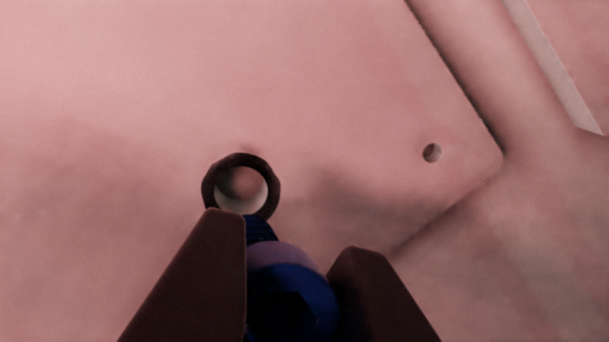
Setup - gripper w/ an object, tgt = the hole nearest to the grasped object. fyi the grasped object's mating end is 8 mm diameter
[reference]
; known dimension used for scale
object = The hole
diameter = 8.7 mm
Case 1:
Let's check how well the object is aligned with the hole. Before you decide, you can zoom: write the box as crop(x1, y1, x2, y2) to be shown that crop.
crop(120, 82, 380, 342)
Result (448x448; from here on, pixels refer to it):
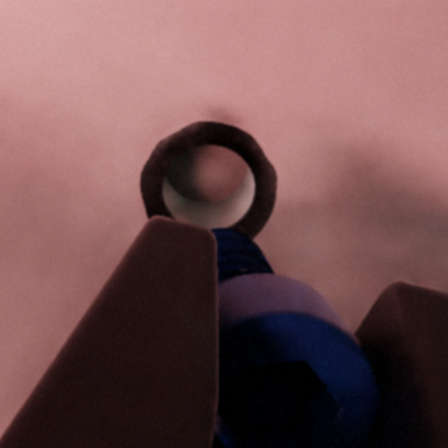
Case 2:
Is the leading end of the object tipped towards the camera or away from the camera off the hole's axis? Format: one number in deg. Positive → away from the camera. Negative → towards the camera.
3
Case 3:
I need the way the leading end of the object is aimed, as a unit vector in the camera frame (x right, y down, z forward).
[-0.21, -0.19, 0.96]
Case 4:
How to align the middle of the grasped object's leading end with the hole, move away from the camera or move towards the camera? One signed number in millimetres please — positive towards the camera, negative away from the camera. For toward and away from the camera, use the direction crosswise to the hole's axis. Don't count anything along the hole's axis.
2.5
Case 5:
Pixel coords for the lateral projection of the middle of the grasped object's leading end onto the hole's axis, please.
(215, 244)
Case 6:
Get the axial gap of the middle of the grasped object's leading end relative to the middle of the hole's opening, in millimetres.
15.5
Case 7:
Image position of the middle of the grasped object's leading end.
(217, 273)
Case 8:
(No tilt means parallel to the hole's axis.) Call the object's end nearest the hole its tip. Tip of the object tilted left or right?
Left
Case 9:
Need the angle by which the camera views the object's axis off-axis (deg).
19
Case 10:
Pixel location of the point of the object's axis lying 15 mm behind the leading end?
(244, 338)
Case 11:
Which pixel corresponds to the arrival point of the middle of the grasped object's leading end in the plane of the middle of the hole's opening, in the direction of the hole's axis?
(210, 215)
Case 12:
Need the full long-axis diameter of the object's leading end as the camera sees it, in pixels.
100
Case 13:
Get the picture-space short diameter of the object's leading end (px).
93
